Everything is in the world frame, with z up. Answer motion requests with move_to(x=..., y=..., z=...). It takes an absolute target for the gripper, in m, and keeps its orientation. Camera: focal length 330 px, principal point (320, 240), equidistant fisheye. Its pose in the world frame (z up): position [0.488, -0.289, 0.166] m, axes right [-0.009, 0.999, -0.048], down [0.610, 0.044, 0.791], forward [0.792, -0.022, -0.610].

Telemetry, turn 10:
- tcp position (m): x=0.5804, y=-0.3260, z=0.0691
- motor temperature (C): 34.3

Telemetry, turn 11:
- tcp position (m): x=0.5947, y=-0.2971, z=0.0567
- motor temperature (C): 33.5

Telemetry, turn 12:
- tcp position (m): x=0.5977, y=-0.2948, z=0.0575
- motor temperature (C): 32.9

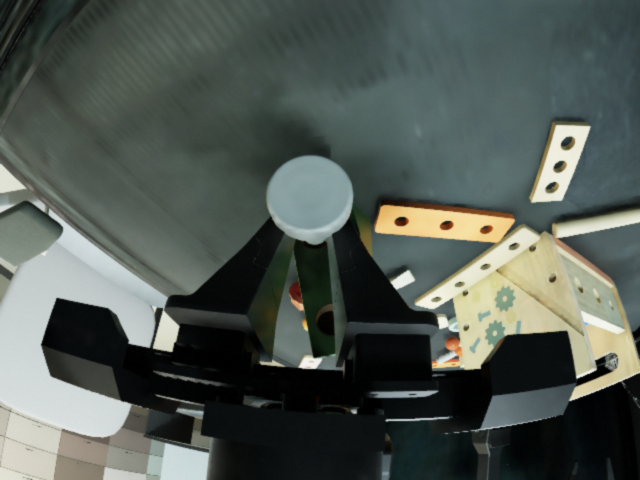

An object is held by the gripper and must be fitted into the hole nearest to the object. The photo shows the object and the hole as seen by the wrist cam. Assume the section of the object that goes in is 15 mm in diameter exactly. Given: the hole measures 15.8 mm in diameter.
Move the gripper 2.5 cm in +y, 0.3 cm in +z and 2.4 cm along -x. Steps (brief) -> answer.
Now at x=0.5977, y=-0.2948, z=0.0575
Move by x=-0.0240, y=0.0250, z=0.0030
x: 0.5977 - 0.0240 = 0.5737
y: -0.2948 + 0.0250 = -0.2698
z: 0.0575 + 0.0030 = 0.0605
Final answer: move_to(x=0.5737, y=-0.2698, z=0.0605)
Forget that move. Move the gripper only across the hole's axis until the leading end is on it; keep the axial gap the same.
move_to(x=0.5978, y=-0.2951, z=0.0577)
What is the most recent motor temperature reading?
32.9 C
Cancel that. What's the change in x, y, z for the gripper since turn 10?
x=0.0173, y=0.0312, z=-0.0116
